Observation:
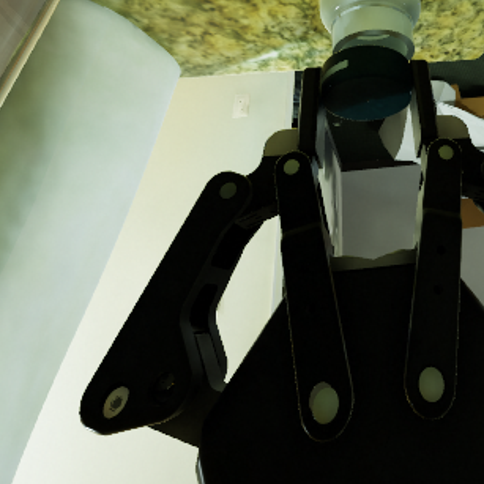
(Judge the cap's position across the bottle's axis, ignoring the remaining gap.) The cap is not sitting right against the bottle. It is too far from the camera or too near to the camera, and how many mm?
Too far from the camera, by 2.2 mm.
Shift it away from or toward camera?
Toward
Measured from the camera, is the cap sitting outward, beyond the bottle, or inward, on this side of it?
Outward
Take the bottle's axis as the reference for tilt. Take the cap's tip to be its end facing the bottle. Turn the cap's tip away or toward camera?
toward
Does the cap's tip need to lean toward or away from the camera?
It needs to lean toward the camera.
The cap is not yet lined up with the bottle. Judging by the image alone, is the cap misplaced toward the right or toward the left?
Toward the left
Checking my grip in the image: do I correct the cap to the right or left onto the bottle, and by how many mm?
Right, 4.1 mm
